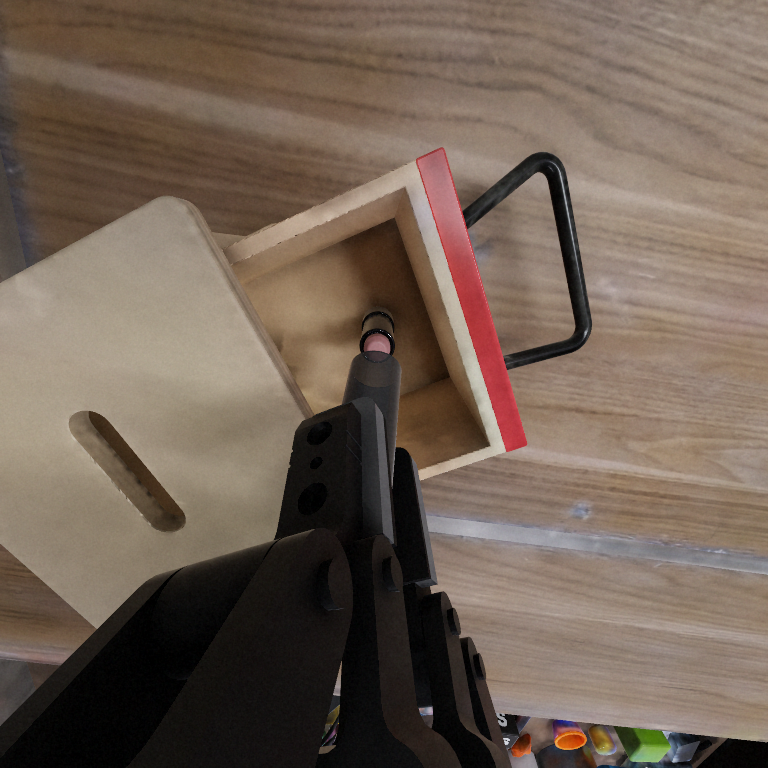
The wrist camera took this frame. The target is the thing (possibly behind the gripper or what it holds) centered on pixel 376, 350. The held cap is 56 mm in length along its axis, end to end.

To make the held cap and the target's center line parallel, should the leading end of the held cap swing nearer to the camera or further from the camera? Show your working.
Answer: If it were straight, the held cap would be seen about 19° from end-on
It's seen about 44° from end-on
Its tail end leans 44 - 19 = 25° further from the camera, so its leading end points nearer to the camera
Answer: further

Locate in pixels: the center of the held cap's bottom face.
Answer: (375, 370)

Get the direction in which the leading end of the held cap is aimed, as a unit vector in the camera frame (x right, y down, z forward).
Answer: [0.09, -0.71, 0.69]

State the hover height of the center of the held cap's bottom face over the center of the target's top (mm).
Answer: 23.9

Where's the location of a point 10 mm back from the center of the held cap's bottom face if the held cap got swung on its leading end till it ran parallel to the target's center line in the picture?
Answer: (375, 380)

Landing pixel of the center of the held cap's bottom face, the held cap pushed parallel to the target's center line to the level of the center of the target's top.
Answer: (377, 351)
